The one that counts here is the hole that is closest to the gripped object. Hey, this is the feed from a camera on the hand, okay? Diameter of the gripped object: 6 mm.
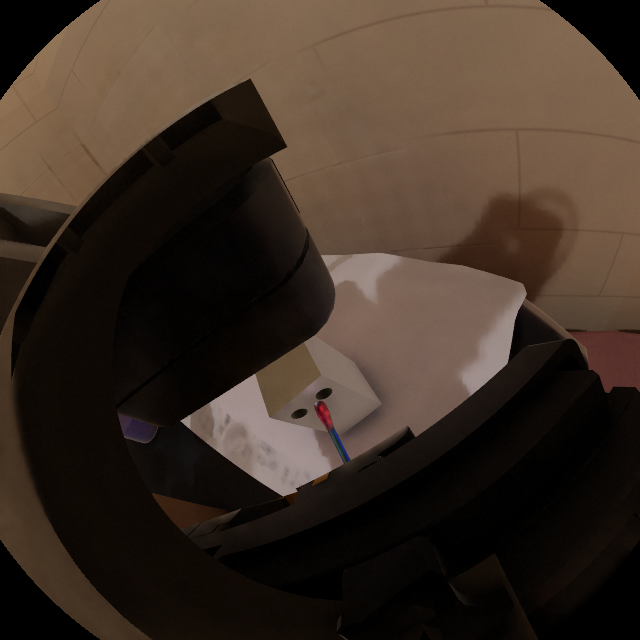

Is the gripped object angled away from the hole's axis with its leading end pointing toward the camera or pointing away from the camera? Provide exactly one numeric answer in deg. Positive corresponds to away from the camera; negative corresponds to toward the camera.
1
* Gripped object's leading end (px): (317, 401)
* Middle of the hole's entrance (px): (324, 394)
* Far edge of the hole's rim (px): (326, 398)
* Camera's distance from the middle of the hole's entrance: 14.2 cm
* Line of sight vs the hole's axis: 59°
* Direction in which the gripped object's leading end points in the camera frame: [-0.37, -0.58, 0.72]
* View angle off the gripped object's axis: 59°
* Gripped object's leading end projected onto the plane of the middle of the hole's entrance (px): (314, 395)
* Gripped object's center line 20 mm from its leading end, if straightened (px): (334, 434)
